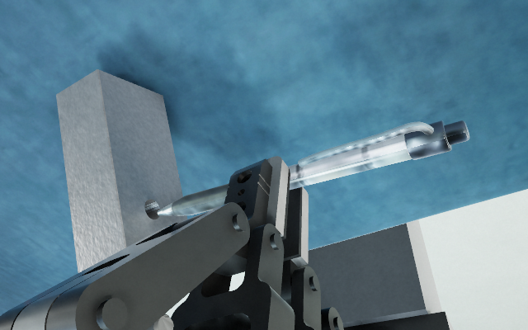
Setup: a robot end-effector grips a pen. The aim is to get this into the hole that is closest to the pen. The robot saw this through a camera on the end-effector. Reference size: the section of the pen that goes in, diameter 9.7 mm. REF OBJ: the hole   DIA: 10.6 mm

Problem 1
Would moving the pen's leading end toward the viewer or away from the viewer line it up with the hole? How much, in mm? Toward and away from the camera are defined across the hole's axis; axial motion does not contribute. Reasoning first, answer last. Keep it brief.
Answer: Leading end at (159, 213), hole at (152, 209)
Gap along the axis ≈ 1.3 mm
Pushed straight in, it lands at (157, 214)
Its miss has a component of 2.9 px away from the viewer
Scale that way ≈ 1.34 px/mm
Offset = 2.9 / 1.34 = 2.2 mm
So: Toward, 2.2 mm
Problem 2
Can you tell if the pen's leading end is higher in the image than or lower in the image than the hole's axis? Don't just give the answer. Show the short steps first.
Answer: Leading end at (159, 213), hole at (152, 209)
Gap along the axis ≈ 1.3 mm
Pushed straight in, it lands at (157, 214)
Its miss has a component of 6.1 px toward the bottom of the picture
Scale that way ≈ 2.01 px/mm
Offset = 6.1 / 2.01 = 3.0 mm
So: Lower
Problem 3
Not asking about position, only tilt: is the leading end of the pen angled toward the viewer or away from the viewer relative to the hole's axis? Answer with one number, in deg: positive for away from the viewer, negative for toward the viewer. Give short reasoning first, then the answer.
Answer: If it were straight, the pen would be seen about 51° from end-on
It's seen about 43° from end-on
Its back end leans 51 - 43 = 8° toward the viewer, so its leading end points away from the viewer
So: 8
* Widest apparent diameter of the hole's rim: 22 px
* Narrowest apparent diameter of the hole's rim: 14 px
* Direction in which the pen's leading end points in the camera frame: [-0.82, 0.25, 0.52]
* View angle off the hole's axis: 50°
